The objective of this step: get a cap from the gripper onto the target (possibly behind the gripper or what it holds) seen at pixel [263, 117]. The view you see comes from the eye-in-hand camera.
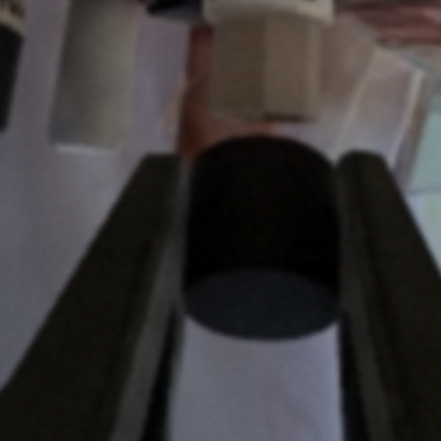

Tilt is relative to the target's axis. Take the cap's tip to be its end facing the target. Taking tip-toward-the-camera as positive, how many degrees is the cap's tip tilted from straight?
-27 degrees
